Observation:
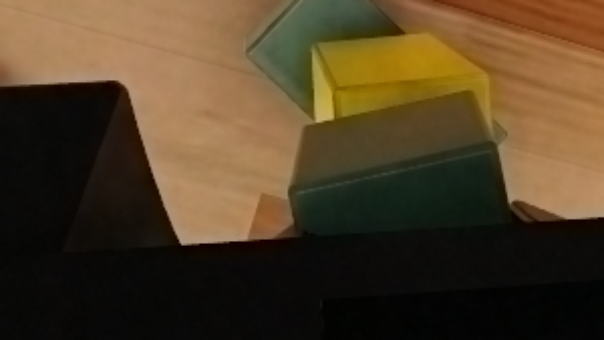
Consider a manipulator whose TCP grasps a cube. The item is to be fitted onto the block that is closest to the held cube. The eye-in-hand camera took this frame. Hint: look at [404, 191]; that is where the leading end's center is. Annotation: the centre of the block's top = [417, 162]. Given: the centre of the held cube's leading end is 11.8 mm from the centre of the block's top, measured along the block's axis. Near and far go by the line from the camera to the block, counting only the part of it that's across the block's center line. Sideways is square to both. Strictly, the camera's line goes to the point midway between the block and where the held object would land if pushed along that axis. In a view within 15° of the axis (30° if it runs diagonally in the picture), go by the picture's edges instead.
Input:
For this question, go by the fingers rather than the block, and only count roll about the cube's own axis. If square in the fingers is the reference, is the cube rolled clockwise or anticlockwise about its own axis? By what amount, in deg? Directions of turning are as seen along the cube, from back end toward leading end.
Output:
9° anticlockwise
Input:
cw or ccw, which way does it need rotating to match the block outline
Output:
cw
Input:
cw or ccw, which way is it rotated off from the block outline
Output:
ccw
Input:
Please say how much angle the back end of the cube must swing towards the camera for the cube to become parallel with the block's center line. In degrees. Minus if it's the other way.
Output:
1
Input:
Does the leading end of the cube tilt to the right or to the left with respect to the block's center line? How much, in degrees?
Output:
8° right
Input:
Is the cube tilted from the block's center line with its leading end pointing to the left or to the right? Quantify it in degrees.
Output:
8° right
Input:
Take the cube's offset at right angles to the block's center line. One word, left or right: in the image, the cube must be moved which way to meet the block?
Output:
right
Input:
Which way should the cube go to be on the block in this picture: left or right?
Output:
right
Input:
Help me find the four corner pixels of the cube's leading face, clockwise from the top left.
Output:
[298, 124], [474, 86], [507, 256], [334, 297]
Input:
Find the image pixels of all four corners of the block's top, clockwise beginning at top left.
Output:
[332, 88], [490, 73], [501, 234], [341, 254]
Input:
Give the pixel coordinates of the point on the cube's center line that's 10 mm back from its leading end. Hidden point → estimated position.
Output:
[407, 214]
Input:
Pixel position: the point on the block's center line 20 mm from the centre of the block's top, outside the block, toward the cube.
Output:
[438, 193]
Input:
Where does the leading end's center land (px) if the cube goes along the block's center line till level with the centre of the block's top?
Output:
[394, 172]
